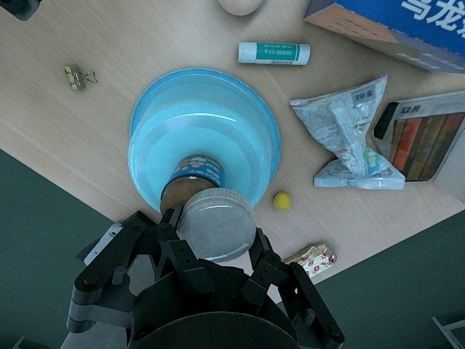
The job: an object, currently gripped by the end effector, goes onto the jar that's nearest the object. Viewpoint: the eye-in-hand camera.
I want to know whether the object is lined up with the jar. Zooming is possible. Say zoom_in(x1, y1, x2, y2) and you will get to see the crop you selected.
zoom_in(120, 110, 300, 290)
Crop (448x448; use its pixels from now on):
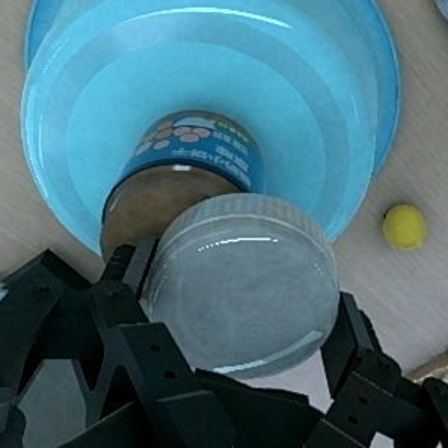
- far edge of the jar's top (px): (169, 306)
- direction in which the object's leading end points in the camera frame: [-0.02, -0.42, 0.91]
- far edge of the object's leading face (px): (231, 338)
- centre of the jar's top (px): (177, 252)
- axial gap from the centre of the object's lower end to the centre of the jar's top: 8.9 mm
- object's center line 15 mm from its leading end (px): (243, 296)
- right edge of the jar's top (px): (253, 264)
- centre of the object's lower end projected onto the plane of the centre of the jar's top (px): (247, 256)
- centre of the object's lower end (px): (245, 271)

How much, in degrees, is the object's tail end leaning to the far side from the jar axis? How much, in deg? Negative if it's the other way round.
-5

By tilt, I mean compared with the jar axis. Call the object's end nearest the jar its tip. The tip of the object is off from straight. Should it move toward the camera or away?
toward

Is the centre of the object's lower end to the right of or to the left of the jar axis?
right

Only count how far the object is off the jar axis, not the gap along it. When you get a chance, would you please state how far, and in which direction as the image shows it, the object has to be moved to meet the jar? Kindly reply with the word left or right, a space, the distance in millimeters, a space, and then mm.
left 27.9 mm
